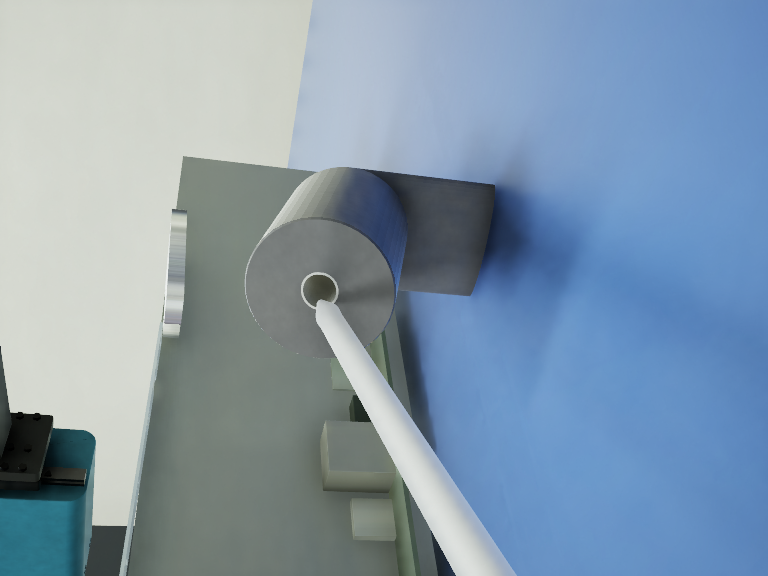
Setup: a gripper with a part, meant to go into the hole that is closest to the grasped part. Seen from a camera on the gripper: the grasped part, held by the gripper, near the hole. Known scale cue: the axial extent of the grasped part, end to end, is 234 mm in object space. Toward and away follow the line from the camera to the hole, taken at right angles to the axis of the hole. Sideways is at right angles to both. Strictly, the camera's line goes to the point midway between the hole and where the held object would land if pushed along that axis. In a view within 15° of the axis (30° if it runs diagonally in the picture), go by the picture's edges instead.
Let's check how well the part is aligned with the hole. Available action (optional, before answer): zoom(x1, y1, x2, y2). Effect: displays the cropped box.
zoom(270, 240, 400, 370)
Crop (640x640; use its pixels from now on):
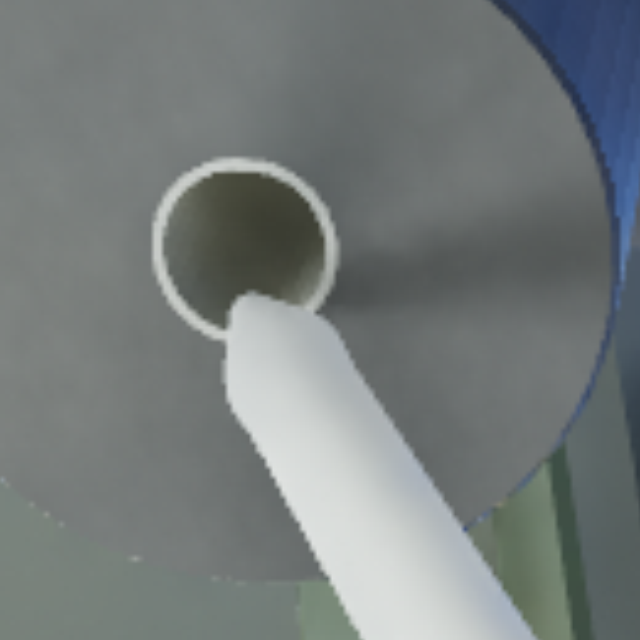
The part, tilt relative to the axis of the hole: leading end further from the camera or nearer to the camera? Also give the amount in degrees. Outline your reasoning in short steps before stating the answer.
Leading end at [250, 313]
30 mm back along its center line: [356, 513]
If it were straight, that would be at [135, 607]
The difference has a component of 149.6 px nearer to the camera
At about 21.77 px/mm, that's 149.6 / 21.77 = 6.9 mm
Its tail end leans asin(6.9 / 30) = 13° that way, so its leading end points further from the camera
=> 13 deg further
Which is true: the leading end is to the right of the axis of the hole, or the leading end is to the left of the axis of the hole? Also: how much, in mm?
1.4 mm right
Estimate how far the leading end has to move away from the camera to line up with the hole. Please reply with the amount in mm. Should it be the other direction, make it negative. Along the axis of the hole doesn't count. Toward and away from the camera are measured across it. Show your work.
Leading end at [250, 313], hole at [243, 252]
Gap along the axis ≈ 2.4 mm
Pushed straight in, it lands at [258, 293]
Its miss has a component of 32.9 px further from the camera
Scale that way ≈ 18.92 px/mm
Offset = 32.9 / 18.92 = 1.7 mm
=> -1.7
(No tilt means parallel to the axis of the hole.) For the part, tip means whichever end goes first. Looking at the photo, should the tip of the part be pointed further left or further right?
It should be pointed further right.
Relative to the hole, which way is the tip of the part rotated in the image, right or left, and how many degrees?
Left, 13 degrees
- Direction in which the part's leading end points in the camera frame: [-0.22, -0.25, 0.94]
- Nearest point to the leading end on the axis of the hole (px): [235, 271]
